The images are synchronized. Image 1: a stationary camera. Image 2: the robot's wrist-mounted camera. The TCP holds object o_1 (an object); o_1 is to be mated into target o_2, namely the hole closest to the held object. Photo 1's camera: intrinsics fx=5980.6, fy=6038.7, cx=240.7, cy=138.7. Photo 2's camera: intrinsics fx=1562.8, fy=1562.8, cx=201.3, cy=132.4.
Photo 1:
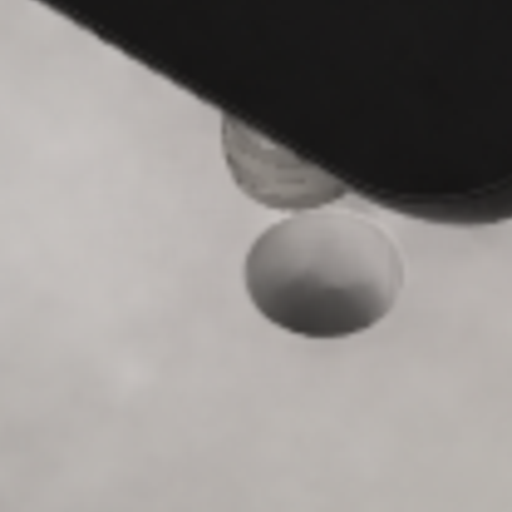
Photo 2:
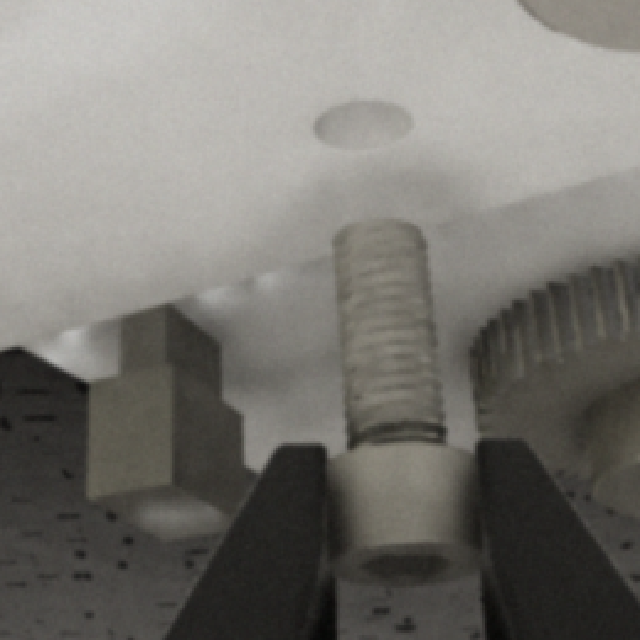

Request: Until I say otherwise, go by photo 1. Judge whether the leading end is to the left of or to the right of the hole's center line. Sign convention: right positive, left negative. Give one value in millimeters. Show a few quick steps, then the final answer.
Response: Leading end at [295, 153], hole at [324, 270]
Gap along the axis ≈ 12.6 mm
Pushed straight in, it lands at [295, 288]
Its miss has a component of 28.7 px left
Scale that way ≈ 17.33 px/mm
Offset = 28.7 / 17.33 = 1.7 mm
Answer: -1.7

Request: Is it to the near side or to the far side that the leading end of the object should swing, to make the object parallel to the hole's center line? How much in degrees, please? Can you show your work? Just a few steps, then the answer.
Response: If it were straight, the object would be seen about 38° from end-on
It's seen about 38° from end-on
Its tail end leans 38 - 38 = 0°
Answer: 0°

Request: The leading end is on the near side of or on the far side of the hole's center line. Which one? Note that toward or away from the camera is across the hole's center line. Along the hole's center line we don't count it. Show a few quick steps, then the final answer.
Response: Photo 1: leading end at [295, 153], hole at [324, 270]
Photo 2: leading end at [379, 239], hole at [363, 128]
Let g be the gap along the axis, d the offset away from photo 1's camera, and s the offset to the right in photo 1
s ≈ -1.7 mm
In photo 1 it looks 6.5 mm out along the axis: 0.6 g + 0.8 d = 6.5
In photo 2 it looks 9.8 mm out along the axis: 0.86 g + 0.41 d + 0.3 s = 9.8
Solving: g = 12.6 mm, d = -1.3 mm
Answer: near side
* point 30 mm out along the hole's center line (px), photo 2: [388, 440]
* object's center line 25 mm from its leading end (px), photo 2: [404, 523]
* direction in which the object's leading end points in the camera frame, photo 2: [-0.02, -0.86, 0.51]
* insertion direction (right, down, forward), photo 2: [-0.01, -0.86, 0.52]
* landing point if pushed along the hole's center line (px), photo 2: [369, 116]
